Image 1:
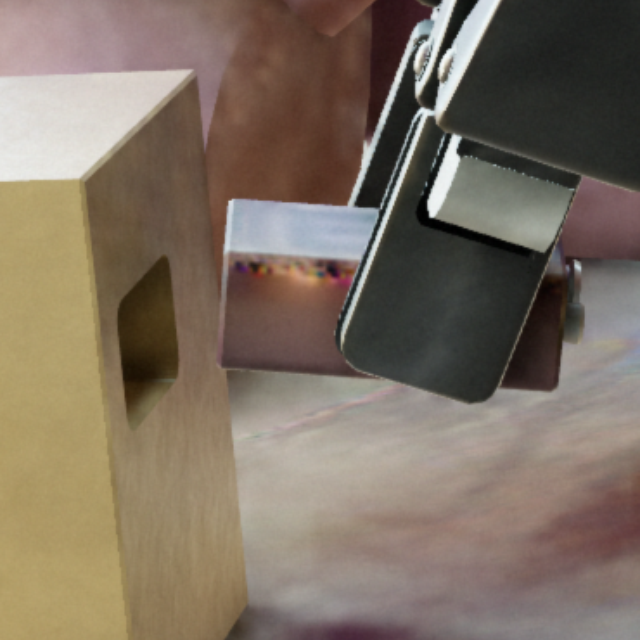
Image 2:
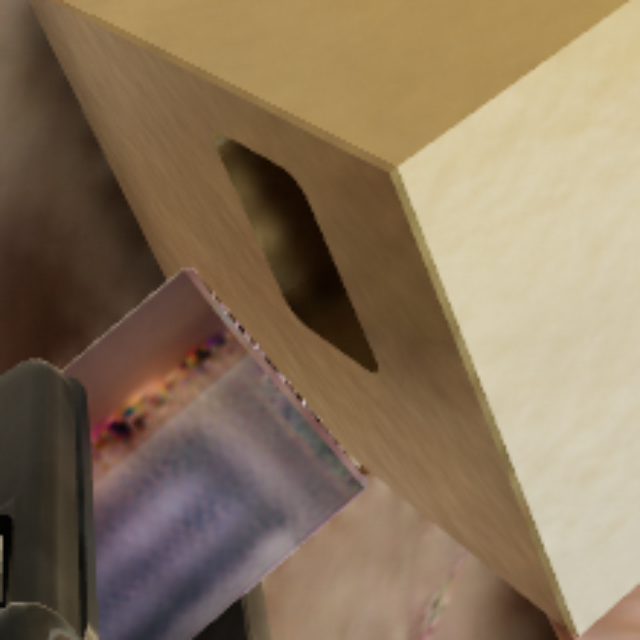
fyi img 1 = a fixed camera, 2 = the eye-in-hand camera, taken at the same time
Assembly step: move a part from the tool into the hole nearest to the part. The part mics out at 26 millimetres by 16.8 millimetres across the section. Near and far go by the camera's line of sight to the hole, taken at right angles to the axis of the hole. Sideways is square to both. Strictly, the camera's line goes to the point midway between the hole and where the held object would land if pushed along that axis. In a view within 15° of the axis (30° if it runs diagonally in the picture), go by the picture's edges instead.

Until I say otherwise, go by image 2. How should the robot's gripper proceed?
Swing the part's tail end 4.1° up in the image and 14.8° closer to the camera, pivoting on its leading end. Turn it 2.9° clockwise, as seen from its tail end. Move the part 8.9 mm up in the image and 0.9 mm farther from the camera. Then slide it straight in.

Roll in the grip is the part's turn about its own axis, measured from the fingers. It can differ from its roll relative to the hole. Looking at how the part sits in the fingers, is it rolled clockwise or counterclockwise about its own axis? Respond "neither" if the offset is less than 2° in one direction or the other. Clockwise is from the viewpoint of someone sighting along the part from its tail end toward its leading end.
Clockwise
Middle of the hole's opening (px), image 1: (149, 341)
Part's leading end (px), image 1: (222, 282)
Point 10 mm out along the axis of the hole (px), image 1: (221, 340)
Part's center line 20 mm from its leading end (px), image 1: (371, 292)
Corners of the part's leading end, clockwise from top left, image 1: (229, 192), (221, 307), (215, 375), (223, 255)
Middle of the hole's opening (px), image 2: (294, 252)
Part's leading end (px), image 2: (278, 373)
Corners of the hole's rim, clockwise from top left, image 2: (205, 124), (297, 175), (385, 383), (292, 316)
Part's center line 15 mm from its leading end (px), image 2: (165, 470)
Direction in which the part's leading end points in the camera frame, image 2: [0.77, -0.64, 0.08]
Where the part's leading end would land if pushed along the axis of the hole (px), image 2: (348, 321)
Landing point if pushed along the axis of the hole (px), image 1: (157, 283)

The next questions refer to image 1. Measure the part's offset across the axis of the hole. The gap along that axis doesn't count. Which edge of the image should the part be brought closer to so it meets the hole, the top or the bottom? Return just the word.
bottom

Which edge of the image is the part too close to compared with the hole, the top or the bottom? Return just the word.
top
